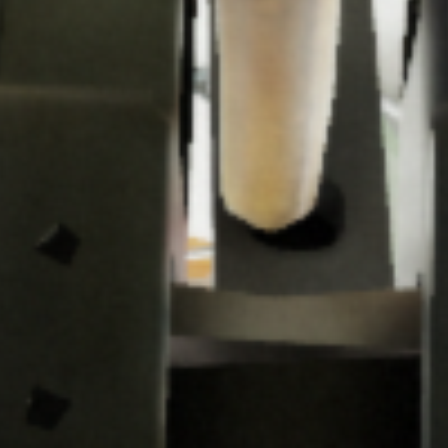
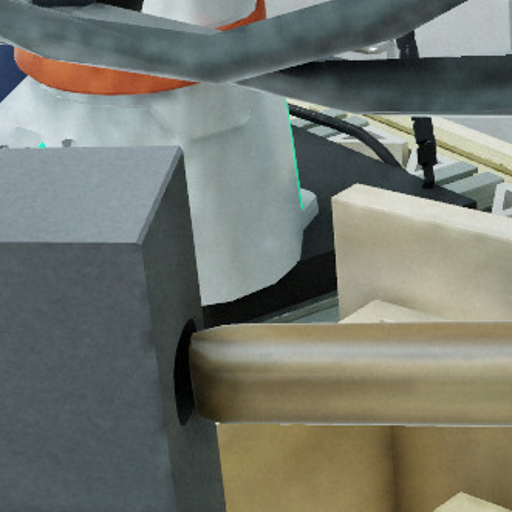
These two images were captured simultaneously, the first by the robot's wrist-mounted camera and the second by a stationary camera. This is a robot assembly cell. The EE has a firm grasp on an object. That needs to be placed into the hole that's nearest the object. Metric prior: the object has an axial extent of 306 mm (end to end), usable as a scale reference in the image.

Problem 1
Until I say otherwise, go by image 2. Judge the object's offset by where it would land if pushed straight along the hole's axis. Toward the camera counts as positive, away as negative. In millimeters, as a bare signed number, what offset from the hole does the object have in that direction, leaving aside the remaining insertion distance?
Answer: -5.4
